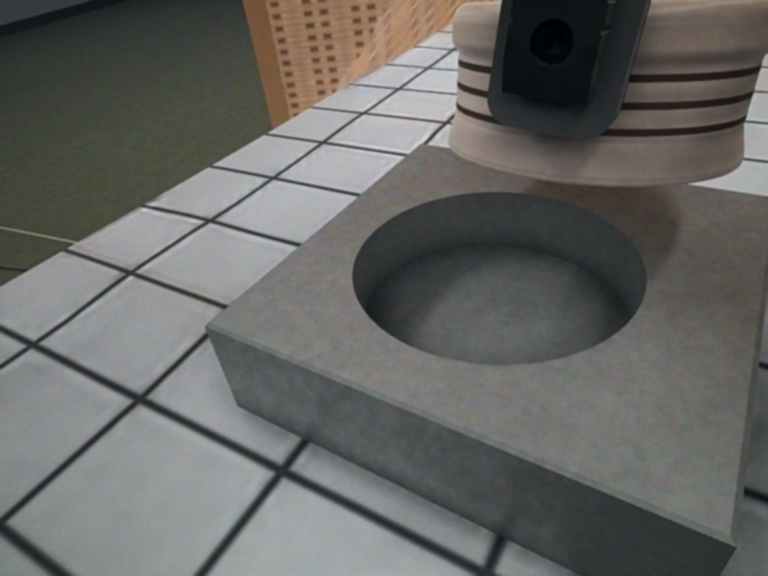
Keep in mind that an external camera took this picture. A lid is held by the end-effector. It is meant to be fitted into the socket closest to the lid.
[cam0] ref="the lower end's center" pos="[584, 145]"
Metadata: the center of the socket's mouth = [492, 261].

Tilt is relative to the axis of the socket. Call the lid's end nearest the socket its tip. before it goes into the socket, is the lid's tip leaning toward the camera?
yes

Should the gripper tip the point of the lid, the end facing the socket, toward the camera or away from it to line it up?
Away from it

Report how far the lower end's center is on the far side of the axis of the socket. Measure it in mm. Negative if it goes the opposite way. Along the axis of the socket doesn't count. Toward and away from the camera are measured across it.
+24.3

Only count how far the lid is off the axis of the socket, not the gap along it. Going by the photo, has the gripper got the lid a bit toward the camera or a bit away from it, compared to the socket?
A bit away from the camera, 24.3 mm.

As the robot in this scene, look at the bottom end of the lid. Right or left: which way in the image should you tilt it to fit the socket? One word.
right

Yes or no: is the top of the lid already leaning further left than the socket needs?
no

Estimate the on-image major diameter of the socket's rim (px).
294

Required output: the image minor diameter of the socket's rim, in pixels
172

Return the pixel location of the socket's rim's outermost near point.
[473, 363]

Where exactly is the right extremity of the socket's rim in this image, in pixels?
[646, 271]

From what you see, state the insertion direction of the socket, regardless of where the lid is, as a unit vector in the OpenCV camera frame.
[0.10, 0.78, 0.62]

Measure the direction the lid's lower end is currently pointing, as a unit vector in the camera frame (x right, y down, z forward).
[0.02, 0.88, 0.47]

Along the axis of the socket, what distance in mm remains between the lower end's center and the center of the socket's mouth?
18.0 mm

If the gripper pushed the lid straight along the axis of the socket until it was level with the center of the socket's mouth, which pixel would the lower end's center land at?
[575, 211]
